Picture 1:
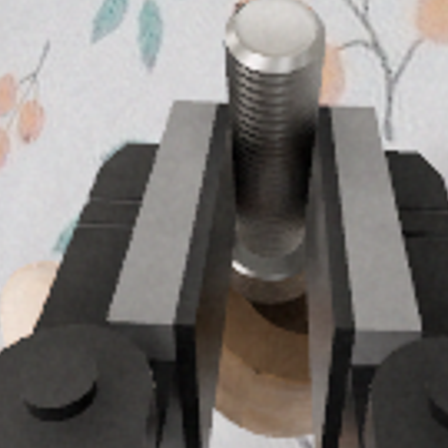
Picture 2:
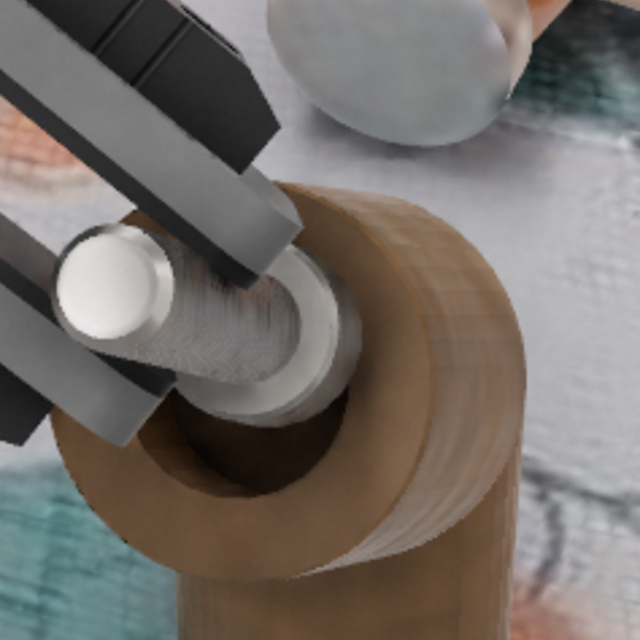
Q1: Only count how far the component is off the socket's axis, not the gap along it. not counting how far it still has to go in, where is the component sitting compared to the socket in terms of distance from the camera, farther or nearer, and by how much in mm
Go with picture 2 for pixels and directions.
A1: nearer, 4.4 mm
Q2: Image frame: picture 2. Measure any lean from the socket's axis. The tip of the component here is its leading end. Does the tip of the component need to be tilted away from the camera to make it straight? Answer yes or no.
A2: no
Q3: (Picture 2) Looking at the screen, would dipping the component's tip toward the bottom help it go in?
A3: No
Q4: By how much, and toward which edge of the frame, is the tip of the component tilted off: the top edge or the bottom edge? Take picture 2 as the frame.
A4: 4° toward the bottom edge
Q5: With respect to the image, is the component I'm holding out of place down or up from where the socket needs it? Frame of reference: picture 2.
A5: up
